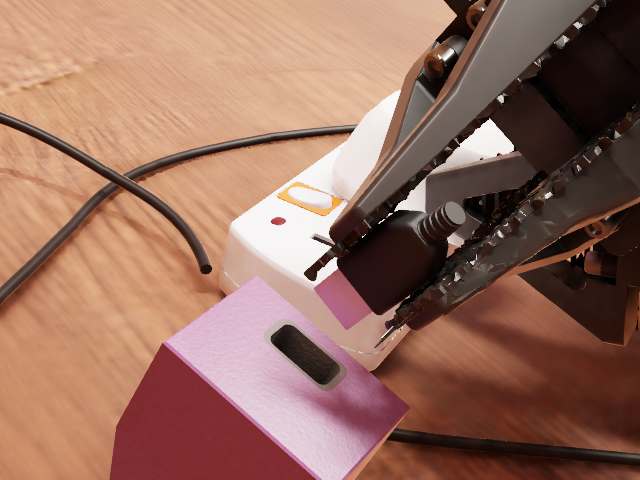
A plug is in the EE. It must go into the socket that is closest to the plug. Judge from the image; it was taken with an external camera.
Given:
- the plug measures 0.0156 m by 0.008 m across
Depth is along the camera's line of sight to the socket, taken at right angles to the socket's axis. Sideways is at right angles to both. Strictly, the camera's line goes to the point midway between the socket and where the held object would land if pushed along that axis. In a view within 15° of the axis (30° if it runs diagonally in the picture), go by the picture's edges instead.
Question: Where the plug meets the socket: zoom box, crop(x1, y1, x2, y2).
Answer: crop(150, 100, 530, 480)
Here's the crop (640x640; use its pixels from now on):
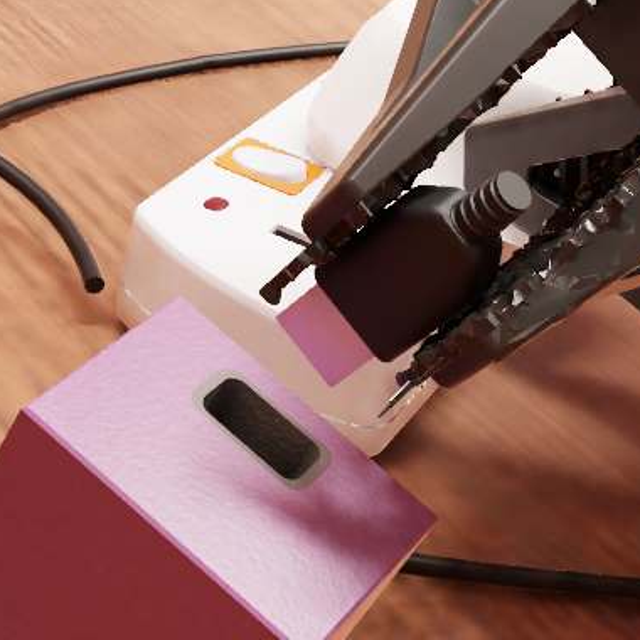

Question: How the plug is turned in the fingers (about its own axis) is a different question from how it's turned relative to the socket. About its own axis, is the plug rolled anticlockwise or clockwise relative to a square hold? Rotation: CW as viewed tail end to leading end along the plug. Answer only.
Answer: clockwise

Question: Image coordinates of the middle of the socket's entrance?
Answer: (261, 428)

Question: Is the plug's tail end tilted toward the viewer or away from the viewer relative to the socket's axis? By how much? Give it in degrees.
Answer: toward, 9.4°

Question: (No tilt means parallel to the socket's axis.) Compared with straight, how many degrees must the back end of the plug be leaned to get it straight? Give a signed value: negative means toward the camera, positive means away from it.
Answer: +9.4°

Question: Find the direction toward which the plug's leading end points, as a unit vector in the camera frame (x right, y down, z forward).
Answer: [-0.54, 0.46, 0.71]

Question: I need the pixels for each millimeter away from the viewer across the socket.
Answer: 4.8

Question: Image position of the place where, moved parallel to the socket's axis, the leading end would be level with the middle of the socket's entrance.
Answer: (254, 431)

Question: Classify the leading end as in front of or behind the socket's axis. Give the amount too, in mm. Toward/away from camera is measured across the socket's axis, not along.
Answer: in front, 1 mm

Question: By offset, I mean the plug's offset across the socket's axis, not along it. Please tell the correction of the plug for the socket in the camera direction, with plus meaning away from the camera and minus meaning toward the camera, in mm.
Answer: +1 mm

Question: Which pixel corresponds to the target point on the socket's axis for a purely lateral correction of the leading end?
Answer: (319, 342)

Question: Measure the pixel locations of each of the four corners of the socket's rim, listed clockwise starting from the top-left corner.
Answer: (196, 402), (233, 372), (326, 452), (291, 485)

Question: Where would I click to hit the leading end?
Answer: (312, 345)
